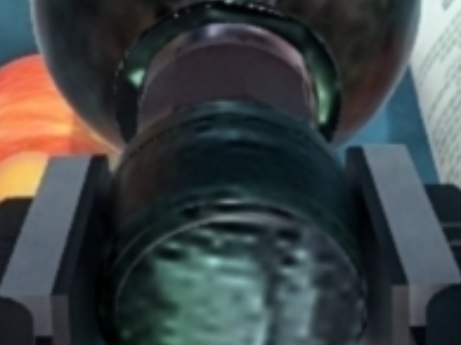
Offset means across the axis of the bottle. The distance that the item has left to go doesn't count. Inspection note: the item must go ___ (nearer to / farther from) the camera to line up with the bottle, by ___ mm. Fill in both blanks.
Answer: Farther from, 3.2 mm
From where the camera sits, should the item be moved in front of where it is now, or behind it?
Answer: behind
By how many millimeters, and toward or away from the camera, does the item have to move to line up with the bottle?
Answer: 3.2 mm away from the camera.
